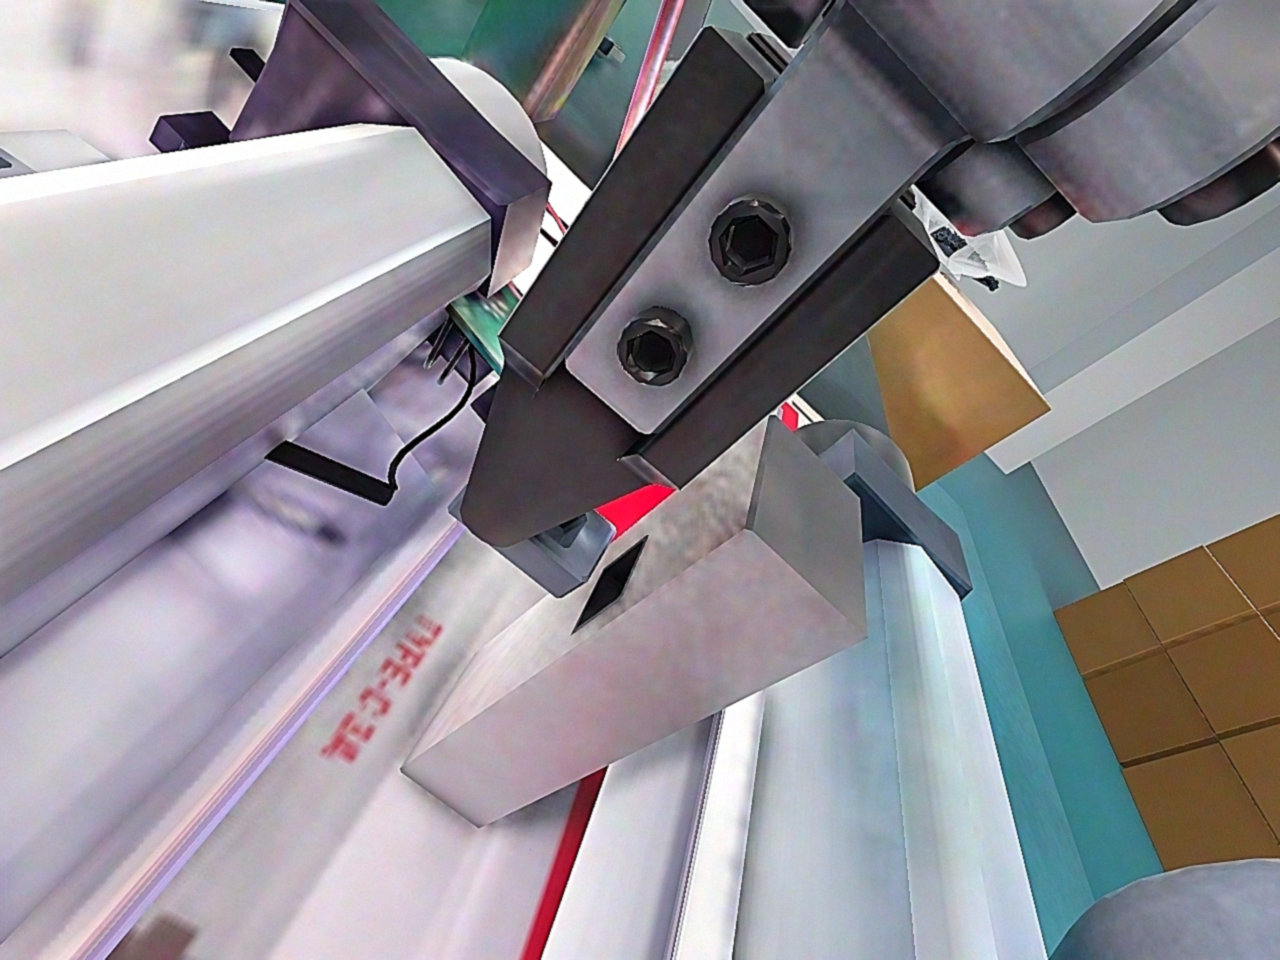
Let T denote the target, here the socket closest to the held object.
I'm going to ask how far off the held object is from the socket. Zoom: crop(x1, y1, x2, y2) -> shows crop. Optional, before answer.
crop(480, 480, 670, 670)
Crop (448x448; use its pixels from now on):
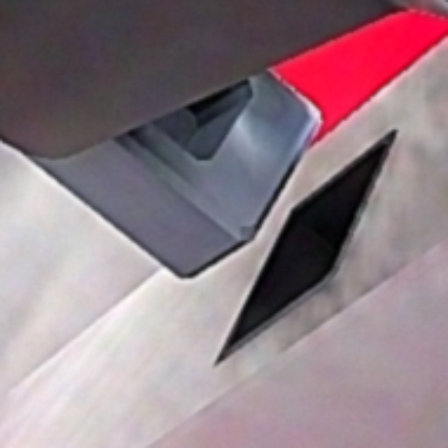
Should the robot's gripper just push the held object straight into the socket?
No. Turn the held object 13 degrees anticlockwise, as seen from its tail end. Then slide it straight in.
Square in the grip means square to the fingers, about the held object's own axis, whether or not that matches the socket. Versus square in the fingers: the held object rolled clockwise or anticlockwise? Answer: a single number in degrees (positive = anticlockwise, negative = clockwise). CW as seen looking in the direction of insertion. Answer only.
-11
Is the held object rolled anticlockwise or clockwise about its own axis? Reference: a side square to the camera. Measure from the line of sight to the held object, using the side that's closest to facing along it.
anticlockwise
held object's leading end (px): (260, 198)
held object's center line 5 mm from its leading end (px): (194, 145)
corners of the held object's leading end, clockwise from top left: (266, 158), (330, 113), (252, 245), (188, 285)
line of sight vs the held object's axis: 78 degrees
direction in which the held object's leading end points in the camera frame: [0.74, 0.64, 0.19]
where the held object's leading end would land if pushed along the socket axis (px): (309, 240)
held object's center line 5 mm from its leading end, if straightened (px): (196, 143)
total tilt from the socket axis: 1 degree
